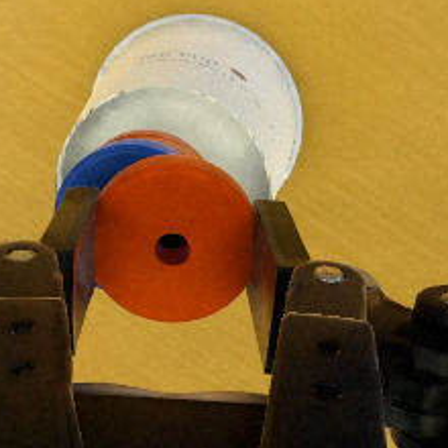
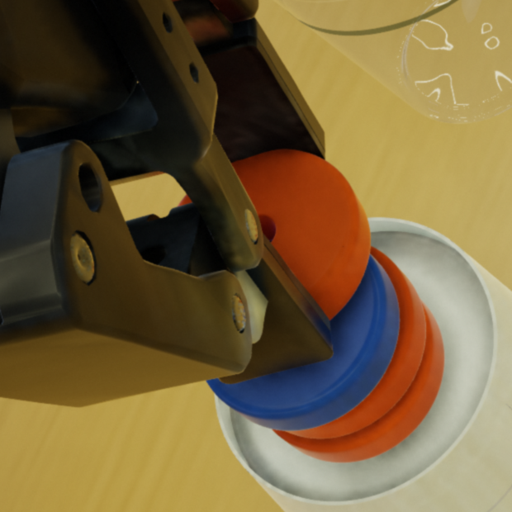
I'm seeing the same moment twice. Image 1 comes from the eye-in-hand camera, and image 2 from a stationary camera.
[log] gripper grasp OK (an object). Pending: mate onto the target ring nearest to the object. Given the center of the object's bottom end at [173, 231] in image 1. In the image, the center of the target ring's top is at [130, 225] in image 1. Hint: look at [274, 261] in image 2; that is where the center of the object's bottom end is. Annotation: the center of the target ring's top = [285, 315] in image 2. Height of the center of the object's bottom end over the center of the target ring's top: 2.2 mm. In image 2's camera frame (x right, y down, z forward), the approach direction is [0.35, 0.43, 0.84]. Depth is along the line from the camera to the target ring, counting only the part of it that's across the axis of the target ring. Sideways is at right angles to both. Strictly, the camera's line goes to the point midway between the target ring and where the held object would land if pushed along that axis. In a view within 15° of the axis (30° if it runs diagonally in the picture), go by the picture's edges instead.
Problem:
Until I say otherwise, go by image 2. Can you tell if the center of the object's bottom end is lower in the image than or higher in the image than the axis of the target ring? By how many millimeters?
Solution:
higher, 5.9 mm
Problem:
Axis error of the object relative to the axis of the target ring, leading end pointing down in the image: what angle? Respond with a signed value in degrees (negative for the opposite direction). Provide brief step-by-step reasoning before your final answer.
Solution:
Leading end at [274, 261]
10 mm back along its center line: [254, 232]
If it were straight, that would be at [250, 238]
The difference has a component of 7.0 px up in the image
At about 5.7 px/mm, that's 7.0 / 5.7 = 1.2 mm
Its tail end leans asin(1.2 / 10) = 7° that way, so its leading end points down in the image
Answer: +7
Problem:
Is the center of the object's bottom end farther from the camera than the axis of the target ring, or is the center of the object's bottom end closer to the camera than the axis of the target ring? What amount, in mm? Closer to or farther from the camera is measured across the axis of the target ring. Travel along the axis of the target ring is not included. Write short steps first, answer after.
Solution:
Image 2: leading end at [274, 261], target ring at [285, 315]
Image 1: leading end at [173, 231], target ring at [130, 225]
Let g be the gap along the axis, d the offset away from image 2's camera, and s the offset downward in image 2
s ≈ -5.9 mm
In image 2 it looks 8.0 mm out along the axis: 0.56 g + 0.83 d + 0.02 s = 8.0
In image 1 it looks -3.4 mm out along the axis: 0.36 g - 0.82 d - 0.44 s = -3.4
Solving: g = 2.2 mm, d = 8.3 mm
Answer: farther, 8.3 mm
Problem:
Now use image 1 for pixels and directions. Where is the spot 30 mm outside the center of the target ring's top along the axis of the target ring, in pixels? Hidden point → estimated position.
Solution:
[104, 275]
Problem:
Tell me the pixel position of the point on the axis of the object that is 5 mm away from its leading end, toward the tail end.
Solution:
[172, 240]
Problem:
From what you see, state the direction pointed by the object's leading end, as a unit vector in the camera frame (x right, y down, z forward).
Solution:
[0.03, -0.36, 0.93]
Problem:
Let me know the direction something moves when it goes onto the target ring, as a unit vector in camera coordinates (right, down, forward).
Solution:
[0.13, -0.28, 0.95]
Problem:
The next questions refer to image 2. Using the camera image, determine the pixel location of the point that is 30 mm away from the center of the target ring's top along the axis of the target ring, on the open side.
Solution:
[209, 247]
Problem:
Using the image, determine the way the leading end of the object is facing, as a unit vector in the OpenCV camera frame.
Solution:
[0.28, 0.53, 0.80]
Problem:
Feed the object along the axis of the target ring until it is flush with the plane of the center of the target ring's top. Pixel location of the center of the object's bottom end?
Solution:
[279, 266]
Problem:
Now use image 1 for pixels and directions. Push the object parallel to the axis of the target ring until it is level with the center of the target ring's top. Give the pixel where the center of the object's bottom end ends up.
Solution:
[174, 228]
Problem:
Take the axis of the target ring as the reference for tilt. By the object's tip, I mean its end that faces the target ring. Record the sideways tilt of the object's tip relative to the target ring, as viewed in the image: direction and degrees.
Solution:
Left, 7°
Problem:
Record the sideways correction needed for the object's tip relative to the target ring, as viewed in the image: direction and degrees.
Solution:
Right, 7°
